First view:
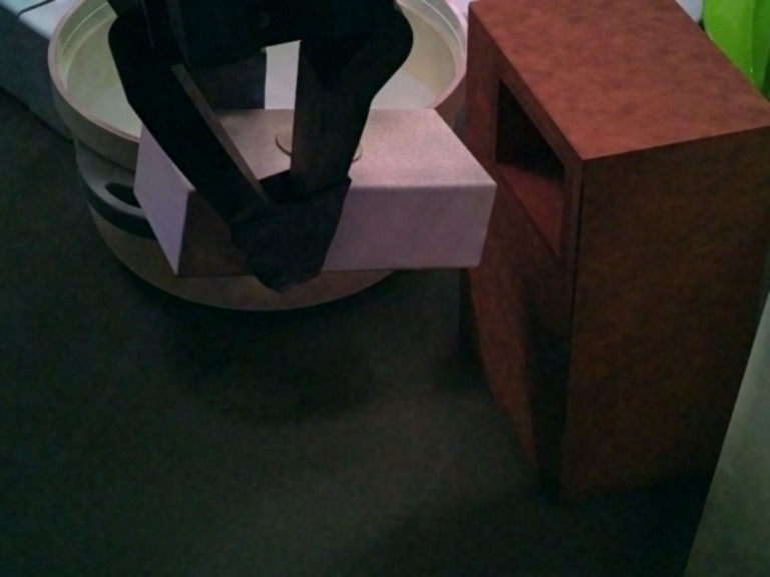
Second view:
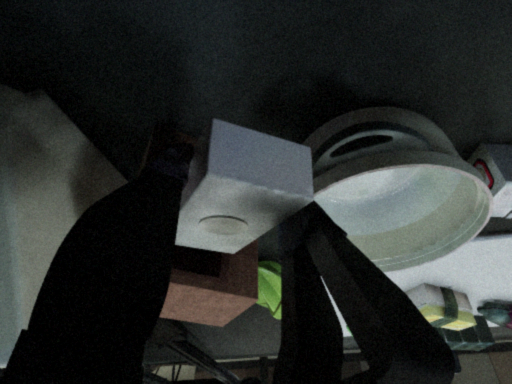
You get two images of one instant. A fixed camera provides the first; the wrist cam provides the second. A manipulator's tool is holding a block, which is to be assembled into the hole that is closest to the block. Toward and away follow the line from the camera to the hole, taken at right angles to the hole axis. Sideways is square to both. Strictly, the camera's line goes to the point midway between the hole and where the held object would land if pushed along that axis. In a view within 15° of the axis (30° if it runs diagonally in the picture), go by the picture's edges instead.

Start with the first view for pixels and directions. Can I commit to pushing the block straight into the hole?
No. Tilt the block's rear end 8.6 degrees toward the bottom of the picture and 8.5 degrees to the far side, pivoting on its leading end. Turn it 3.7 degrees clockwise, as seen from its rear end. Move the block 2.1 mm toward the top of the picture and 3.1 mm to the near side. Then guide it straight in.
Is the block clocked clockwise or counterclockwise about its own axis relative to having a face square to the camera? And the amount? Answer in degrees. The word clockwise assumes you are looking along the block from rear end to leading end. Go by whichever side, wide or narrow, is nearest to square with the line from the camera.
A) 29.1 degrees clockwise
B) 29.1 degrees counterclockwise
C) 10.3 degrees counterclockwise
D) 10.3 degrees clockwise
A
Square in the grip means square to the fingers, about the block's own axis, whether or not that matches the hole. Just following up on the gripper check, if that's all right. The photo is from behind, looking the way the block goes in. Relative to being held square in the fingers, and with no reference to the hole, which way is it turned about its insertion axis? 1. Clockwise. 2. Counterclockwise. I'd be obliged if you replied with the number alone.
2
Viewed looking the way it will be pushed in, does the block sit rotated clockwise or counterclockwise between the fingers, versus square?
counterclockwise
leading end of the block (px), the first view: (457, 186)
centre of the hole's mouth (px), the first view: (528, 164)
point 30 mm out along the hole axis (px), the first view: (406, 186)
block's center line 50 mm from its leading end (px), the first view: (253, 190)
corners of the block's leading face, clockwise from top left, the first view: (435, 107), (499, 184), (480, 269), (418, 188)
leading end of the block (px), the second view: (199, 227)
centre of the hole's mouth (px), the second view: (185, 248)
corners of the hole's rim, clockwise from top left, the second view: (149, 218), (222, 237), (220, 278), (140, 261)
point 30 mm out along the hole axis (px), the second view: (205, 219)
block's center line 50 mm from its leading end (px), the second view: (238, 186)
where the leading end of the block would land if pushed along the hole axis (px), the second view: (188, 243)
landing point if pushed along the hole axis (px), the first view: (525, 173)
